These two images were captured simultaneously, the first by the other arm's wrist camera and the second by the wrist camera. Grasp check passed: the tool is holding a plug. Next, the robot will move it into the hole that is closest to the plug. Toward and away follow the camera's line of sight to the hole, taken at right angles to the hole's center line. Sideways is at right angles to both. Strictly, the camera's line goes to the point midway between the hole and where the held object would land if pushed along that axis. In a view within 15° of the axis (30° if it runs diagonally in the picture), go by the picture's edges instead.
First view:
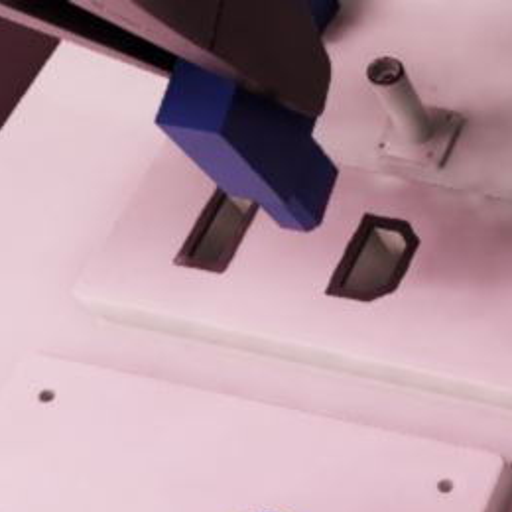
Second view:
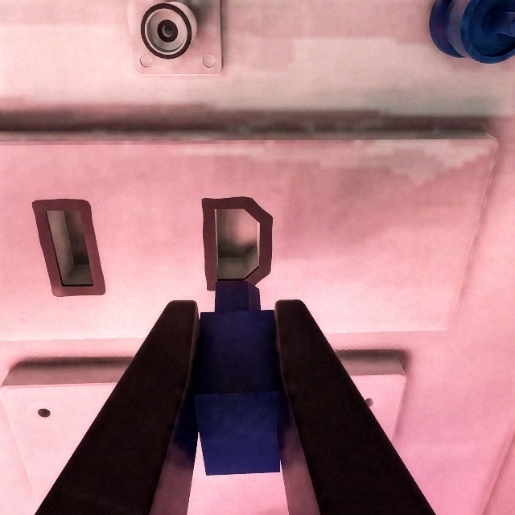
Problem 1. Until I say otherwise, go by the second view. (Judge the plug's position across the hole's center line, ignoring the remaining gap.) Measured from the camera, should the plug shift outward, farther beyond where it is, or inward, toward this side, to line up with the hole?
Inward
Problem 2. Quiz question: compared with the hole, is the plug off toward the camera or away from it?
Away from it
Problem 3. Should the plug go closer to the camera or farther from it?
Closer
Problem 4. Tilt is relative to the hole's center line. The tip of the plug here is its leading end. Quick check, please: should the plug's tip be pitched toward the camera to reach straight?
No
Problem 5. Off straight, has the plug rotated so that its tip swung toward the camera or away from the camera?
Toward the camera
